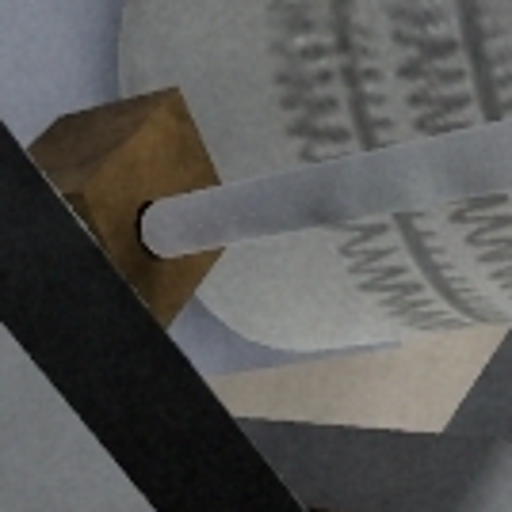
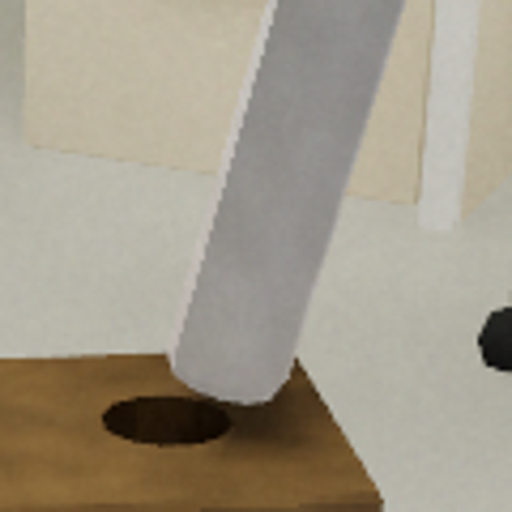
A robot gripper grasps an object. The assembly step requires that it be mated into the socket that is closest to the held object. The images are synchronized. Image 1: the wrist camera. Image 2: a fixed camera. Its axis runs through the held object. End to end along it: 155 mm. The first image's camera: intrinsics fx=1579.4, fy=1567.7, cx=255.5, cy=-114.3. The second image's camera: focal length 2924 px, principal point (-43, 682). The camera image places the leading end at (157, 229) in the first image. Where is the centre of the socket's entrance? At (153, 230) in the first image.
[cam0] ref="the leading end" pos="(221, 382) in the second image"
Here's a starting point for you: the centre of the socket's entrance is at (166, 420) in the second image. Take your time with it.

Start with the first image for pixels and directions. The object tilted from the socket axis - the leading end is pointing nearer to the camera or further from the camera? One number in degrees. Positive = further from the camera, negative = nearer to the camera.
13
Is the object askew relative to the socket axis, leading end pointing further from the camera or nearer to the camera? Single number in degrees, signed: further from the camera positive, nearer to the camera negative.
13
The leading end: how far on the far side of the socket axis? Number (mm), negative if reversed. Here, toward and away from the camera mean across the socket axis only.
-3
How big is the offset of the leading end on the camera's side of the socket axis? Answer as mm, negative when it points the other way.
3
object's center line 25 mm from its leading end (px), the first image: (291, 201)
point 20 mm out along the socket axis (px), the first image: (274, 205)
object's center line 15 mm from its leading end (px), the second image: (286, 168)
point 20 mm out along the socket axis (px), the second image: (179, 121)
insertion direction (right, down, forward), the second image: [-0.01, 0.88, 0.47]
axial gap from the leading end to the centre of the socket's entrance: 3 mm
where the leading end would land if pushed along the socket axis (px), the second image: (219, 426)
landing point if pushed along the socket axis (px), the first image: (139, 233)
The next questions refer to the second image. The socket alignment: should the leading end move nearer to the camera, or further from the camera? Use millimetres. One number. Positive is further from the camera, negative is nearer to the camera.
1
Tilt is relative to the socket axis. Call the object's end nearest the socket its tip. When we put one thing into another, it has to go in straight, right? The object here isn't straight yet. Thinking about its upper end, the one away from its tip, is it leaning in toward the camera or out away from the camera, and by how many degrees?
In toward the camera, 3 degrees.
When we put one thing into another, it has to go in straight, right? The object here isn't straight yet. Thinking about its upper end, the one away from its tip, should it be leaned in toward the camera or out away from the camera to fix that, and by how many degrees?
Out away from the camera, 3 degrees.
